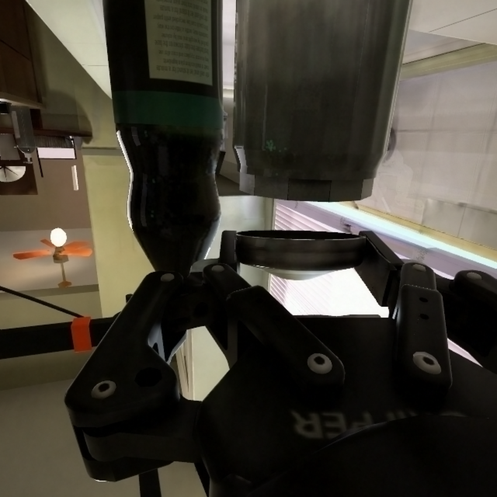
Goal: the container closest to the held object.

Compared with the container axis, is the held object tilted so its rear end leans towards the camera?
yes

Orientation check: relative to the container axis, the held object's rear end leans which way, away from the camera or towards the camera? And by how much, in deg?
towards, 12°

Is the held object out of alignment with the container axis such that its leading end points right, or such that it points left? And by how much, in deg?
left, 3°

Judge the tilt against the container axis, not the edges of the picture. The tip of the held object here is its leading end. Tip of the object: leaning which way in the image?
Left

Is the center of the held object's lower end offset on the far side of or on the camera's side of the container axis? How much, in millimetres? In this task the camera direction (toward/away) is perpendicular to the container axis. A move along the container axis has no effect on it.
Unclear from this view: probably between 0.0 mm and 14.0 mm to the far side. I'd look again from closer, or from another side.
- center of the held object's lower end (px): x=297, y=234
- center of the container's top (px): x=303, y=191
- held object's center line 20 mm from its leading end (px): x=295, y=271
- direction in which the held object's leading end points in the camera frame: [0.02, -0.99, -0.12]
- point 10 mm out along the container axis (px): x=301, y=211
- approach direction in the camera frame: [0.04, -0.94, -0.33]
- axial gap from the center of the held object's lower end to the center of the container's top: 23.1 mm
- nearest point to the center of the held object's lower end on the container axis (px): x=298, y=237
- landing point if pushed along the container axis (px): x=301, y=189
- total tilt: 12°
